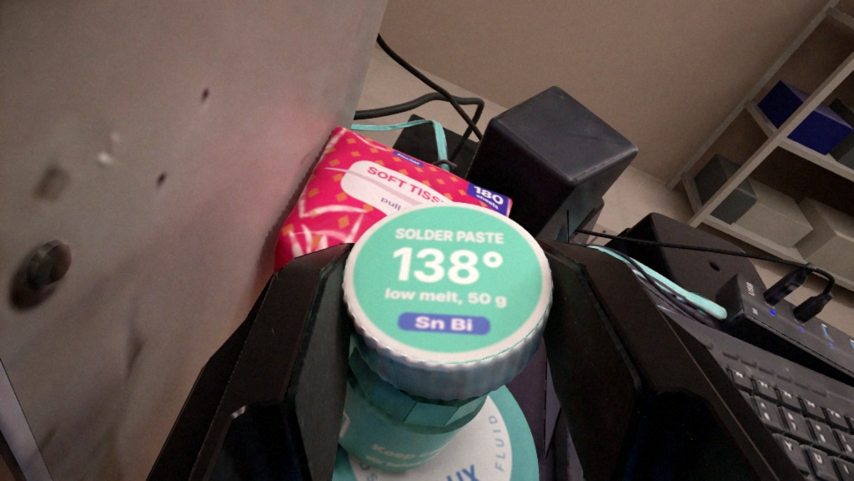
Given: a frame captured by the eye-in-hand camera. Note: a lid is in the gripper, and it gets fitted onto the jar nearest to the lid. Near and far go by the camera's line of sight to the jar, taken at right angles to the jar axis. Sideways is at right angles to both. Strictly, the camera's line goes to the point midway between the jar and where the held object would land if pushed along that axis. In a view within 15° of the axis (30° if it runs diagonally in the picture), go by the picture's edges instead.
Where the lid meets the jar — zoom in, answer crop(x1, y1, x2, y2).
crop(230, 141, 570, 481)
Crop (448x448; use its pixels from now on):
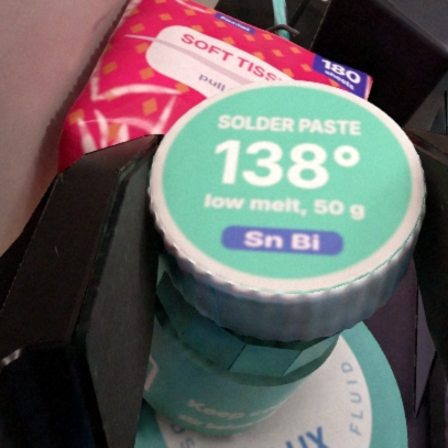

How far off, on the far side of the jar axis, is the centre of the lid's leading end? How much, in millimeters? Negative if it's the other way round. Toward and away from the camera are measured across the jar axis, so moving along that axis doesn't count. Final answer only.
-0.2

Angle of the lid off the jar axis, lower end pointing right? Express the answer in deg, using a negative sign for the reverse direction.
17

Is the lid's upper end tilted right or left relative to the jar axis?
left

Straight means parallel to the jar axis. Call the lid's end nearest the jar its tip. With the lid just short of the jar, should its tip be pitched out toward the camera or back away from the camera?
Out toward the camera

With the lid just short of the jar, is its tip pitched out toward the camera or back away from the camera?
Back away from the camera

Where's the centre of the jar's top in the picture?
[267, 254]

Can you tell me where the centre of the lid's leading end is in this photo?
[284, 222]

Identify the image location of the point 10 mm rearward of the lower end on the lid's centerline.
[286, 180]

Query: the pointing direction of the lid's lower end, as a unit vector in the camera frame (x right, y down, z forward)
[0.01, 0.69, 0.73]

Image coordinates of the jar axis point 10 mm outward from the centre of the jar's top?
[291, 216]

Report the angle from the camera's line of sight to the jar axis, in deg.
41°

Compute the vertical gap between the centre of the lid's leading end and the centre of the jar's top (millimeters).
8.5 mm

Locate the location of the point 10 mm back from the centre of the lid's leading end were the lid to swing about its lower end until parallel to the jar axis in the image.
[311, 179]

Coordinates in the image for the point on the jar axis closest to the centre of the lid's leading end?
[287, 222]

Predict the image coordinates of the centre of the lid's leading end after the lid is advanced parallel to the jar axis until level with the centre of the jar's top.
[264, 254]
